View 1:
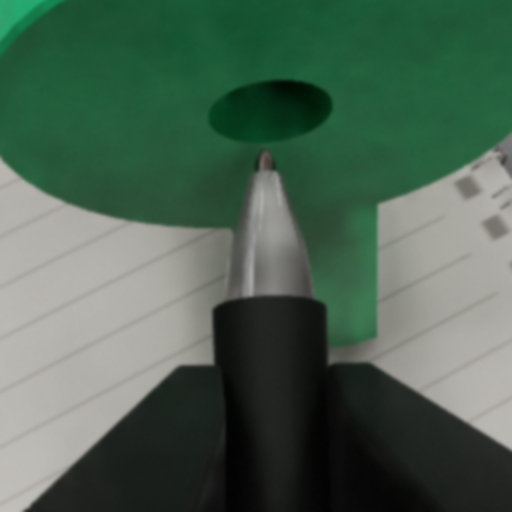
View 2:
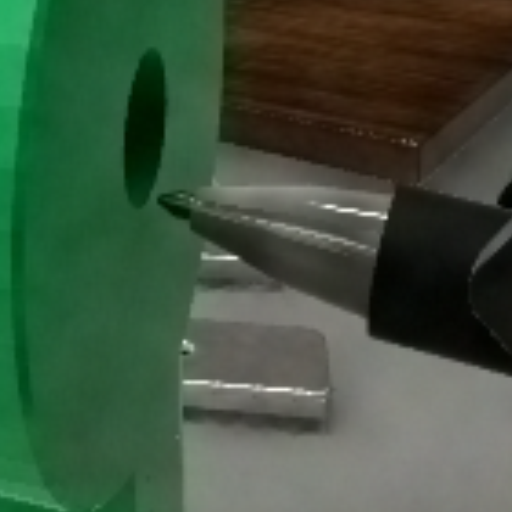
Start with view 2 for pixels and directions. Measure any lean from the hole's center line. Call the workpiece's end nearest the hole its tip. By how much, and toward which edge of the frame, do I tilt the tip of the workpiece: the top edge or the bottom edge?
7° toward the bottom edge
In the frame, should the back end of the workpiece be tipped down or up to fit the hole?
up
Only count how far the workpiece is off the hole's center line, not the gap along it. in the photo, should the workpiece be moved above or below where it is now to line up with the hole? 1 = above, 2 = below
1
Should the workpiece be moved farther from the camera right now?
No
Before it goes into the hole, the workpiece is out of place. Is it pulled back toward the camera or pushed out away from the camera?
Pushed out
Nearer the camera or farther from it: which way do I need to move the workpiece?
Nearer the camera.
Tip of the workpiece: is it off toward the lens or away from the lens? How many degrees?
Away from the lens, 2°
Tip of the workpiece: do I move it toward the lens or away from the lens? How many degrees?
Toward the lens, 2°
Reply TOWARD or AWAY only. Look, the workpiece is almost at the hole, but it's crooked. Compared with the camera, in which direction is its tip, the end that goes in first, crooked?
AWAY
